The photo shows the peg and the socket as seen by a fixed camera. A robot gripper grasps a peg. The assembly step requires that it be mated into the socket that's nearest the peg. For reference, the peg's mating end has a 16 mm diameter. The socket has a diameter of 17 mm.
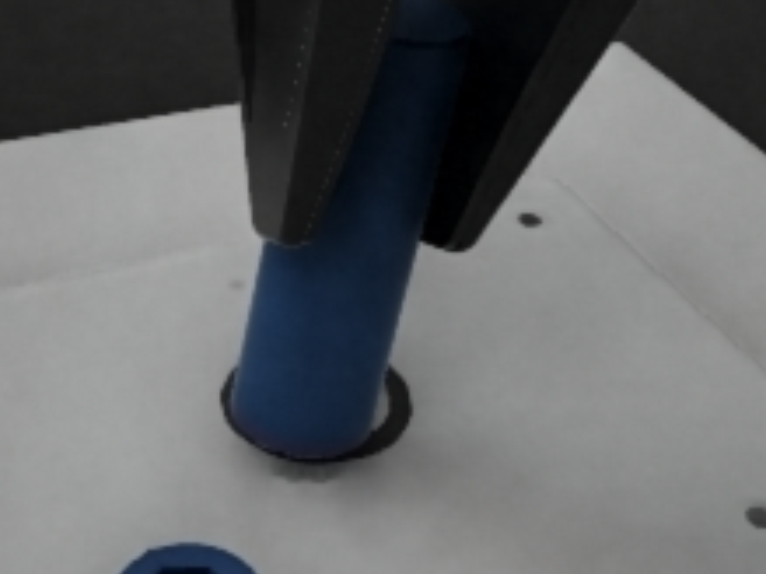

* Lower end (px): (300, 416)
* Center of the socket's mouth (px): (316, 398)
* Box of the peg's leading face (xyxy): [229, 374, 371, 461]
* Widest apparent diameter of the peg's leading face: 143 px
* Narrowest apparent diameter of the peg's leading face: 84 px
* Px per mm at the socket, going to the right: 8.7
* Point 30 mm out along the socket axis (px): (337, 179)
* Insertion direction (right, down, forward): [-0.15, 0.86, 0.49]
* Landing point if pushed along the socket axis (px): (299, 430)
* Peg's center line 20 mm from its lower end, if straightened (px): (314, 270)
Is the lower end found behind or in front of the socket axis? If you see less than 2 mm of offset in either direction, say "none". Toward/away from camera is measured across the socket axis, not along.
In front
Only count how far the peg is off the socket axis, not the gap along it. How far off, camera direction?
5.7 mm too close to the camera.
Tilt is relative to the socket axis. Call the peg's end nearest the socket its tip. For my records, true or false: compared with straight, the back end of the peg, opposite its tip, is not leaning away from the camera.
False
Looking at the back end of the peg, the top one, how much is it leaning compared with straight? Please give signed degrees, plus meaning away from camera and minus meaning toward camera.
+4.8°
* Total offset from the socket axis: 5.9 mm
